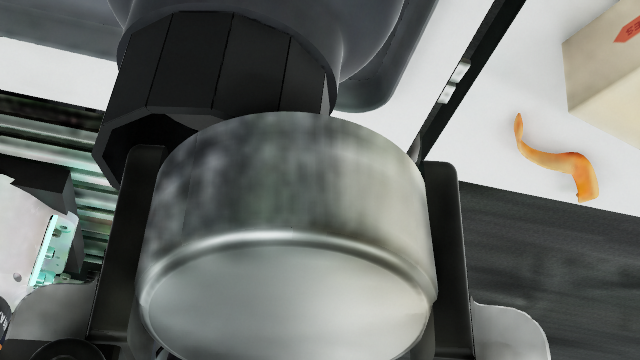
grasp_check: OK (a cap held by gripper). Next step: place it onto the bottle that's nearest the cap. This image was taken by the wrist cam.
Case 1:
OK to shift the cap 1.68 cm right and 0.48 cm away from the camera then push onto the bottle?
Not yet. That move goes the wrong way. Tilt the cap's rear end 4.4 deg left and 9.4 deg away from the camera, pivoting on its leading end. Move the cap 1.68 cm left and 0.48 cm away from the camera. Then guide it straight on.
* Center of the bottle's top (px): (206, 176)
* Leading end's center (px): (290, 207)
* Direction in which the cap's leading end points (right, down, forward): [0.00, -0.76, 0.64]
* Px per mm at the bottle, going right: 5.2
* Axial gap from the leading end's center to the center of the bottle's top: 0.60 cm
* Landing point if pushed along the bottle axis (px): (295, 179)
